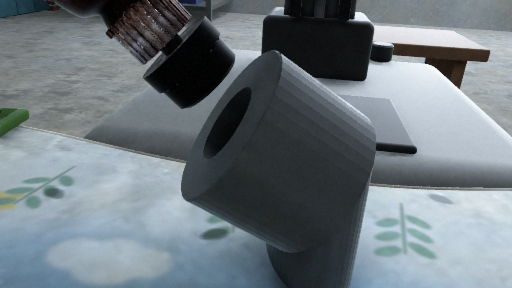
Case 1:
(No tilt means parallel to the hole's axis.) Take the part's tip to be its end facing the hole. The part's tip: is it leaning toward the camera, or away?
away

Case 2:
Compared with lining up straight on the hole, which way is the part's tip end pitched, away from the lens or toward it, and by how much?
Away from the lens, 2°

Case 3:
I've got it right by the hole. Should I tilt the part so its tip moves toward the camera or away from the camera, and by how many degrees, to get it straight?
Tip toward the camera, 2°

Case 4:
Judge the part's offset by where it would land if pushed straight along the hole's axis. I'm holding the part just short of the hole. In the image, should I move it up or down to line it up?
down

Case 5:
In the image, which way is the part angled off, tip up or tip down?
Tip down

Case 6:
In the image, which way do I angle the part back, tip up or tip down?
Tip up

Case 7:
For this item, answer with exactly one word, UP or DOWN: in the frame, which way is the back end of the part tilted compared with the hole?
UP
